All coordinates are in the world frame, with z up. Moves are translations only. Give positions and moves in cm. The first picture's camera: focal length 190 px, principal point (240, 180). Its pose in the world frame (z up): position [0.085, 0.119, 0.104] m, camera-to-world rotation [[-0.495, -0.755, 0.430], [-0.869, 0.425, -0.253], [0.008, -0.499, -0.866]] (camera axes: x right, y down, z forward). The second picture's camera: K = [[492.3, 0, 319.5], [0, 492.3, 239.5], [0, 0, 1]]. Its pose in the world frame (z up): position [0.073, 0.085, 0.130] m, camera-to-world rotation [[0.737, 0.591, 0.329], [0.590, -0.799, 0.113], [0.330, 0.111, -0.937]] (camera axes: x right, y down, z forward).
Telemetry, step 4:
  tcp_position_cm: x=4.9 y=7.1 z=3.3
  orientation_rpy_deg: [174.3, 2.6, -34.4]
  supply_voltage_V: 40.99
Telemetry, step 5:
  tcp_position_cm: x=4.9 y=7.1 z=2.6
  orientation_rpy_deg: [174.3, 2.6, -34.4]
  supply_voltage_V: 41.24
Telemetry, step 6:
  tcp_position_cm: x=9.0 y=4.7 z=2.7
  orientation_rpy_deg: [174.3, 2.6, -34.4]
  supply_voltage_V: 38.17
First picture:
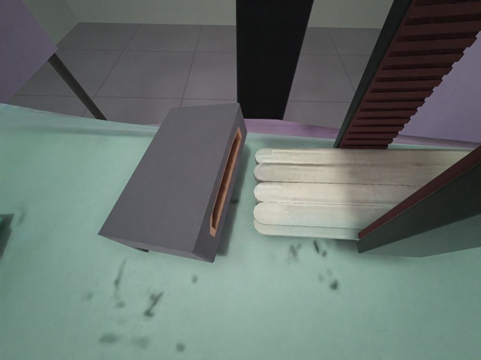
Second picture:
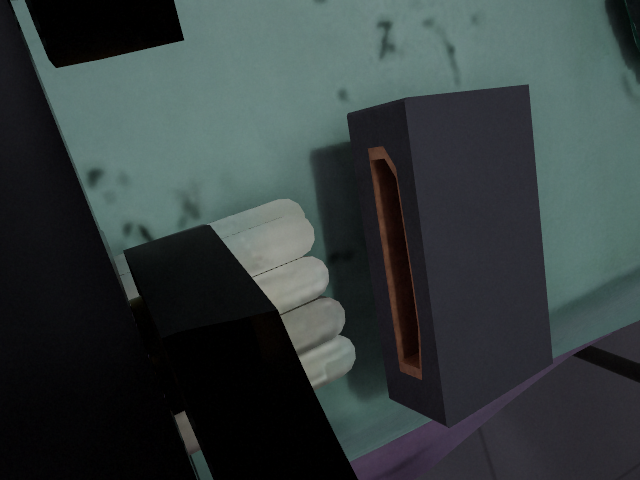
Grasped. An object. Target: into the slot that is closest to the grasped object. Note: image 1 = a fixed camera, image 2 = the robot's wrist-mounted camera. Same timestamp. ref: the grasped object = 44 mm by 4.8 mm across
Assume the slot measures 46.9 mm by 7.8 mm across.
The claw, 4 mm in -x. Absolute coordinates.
x=8.6 y=4.7 z=2.7

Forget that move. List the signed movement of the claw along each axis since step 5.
x=4.1 y=-2.4 z=0.1
